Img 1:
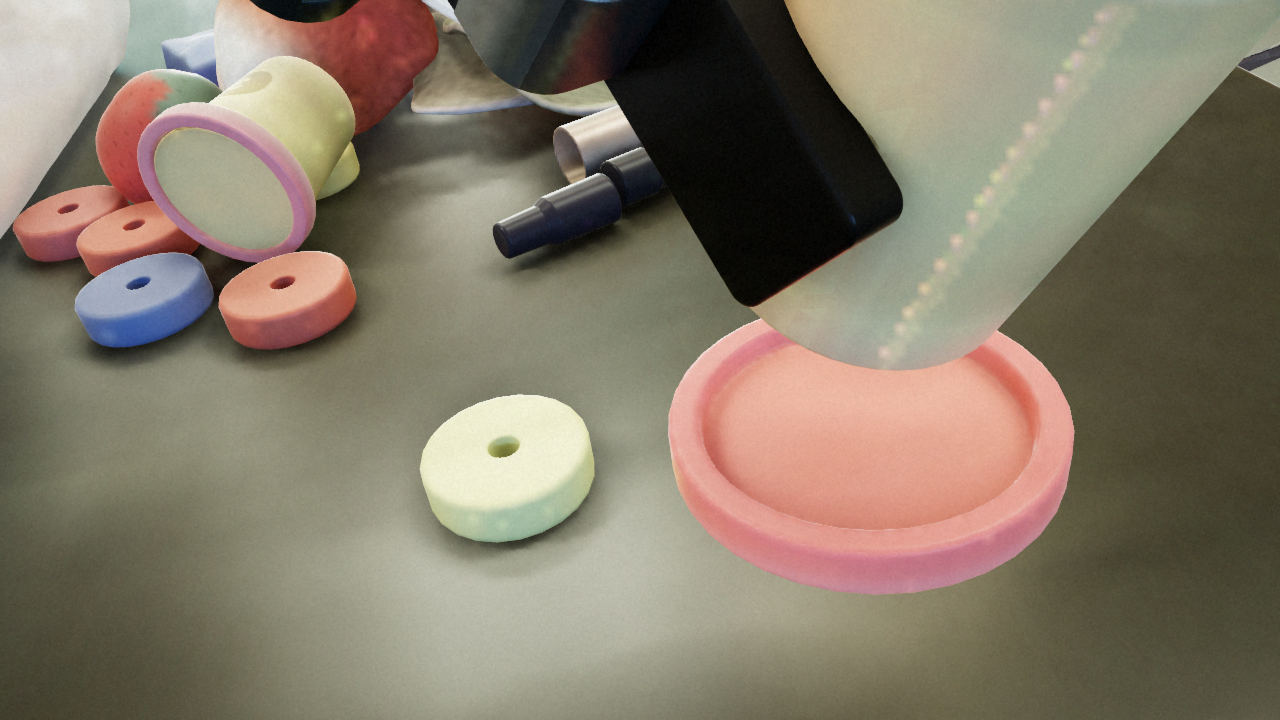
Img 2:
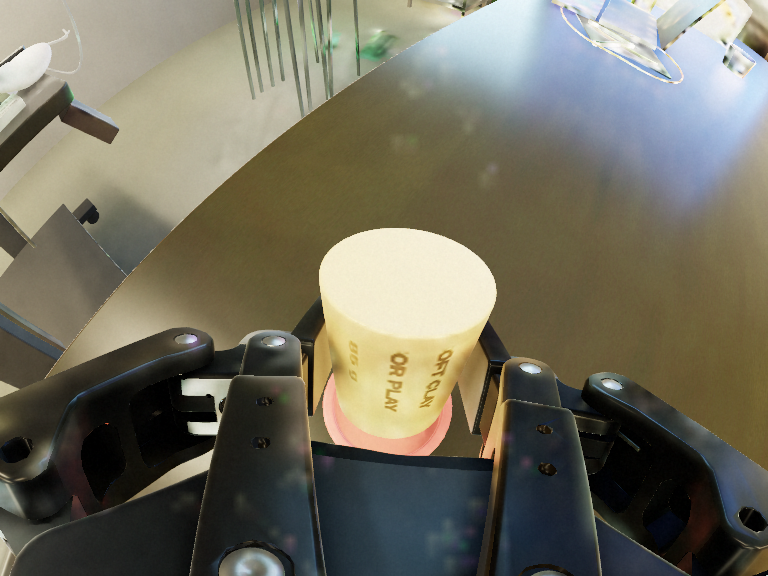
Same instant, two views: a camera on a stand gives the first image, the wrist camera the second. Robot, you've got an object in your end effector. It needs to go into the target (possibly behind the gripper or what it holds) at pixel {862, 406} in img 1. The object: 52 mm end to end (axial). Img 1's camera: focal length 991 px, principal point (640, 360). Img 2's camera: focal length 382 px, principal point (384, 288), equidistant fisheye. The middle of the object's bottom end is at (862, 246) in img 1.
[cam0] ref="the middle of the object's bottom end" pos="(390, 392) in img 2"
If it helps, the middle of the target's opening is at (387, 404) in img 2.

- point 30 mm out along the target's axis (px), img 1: (864, 213)
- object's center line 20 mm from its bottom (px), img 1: (920, 123)
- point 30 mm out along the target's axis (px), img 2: (391, 389)
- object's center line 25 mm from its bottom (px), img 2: (398, 345)
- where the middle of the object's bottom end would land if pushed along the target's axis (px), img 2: (388, 405)
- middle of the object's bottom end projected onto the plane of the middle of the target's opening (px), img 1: (860, 405)
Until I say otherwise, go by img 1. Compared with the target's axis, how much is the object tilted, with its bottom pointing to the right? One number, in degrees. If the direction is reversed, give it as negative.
-17
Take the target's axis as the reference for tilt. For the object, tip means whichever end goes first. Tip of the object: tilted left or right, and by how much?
Left by 17°
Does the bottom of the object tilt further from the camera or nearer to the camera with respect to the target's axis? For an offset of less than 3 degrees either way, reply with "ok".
further
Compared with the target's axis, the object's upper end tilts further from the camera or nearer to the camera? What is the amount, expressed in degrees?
16 degrees nearer
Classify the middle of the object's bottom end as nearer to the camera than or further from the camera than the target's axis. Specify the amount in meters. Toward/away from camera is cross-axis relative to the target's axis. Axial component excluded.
0.0001 m further
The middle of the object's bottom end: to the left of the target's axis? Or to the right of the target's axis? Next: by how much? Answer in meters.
0.0003 m left
